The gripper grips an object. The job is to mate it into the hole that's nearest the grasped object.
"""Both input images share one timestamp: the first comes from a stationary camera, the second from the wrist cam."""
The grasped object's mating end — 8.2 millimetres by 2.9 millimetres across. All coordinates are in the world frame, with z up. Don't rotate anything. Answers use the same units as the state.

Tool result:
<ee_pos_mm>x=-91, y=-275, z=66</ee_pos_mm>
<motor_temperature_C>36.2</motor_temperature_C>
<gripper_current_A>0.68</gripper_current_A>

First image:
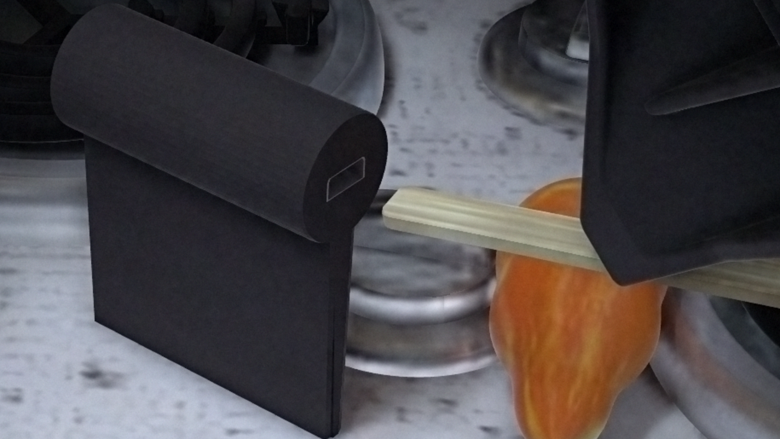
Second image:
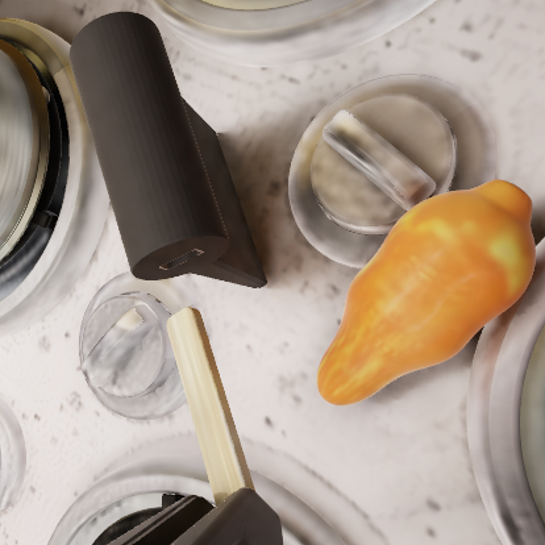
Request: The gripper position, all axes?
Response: x=-91, y=-275, z=66
